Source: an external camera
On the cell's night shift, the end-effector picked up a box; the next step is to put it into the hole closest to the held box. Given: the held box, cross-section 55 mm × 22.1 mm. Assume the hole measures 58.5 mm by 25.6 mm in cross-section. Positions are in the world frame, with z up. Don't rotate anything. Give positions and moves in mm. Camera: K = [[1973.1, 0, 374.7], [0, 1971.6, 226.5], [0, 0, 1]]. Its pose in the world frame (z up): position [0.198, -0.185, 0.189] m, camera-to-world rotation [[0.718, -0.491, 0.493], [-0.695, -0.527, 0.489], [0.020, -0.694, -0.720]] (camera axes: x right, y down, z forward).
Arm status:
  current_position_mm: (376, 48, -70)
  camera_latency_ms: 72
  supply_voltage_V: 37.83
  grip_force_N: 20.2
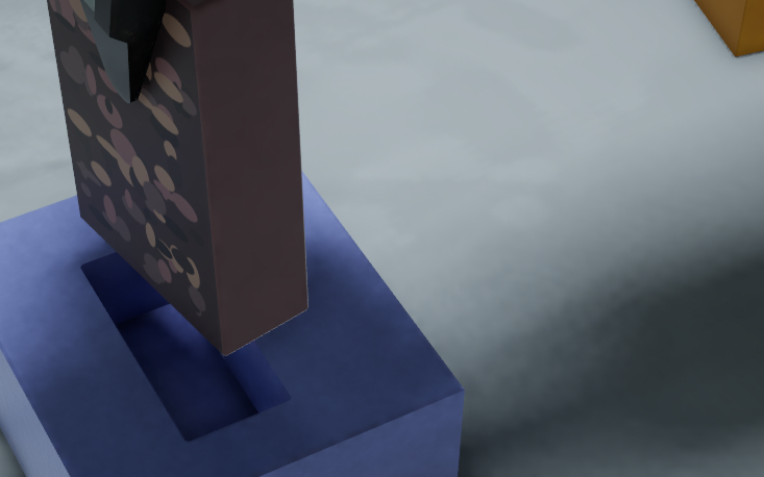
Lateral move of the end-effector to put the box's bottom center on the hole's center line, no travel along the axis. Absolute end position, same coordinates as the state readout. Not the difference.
(376, 53, -70)
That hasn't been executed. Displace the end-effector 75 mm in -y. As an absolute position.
(376, -27, -70)
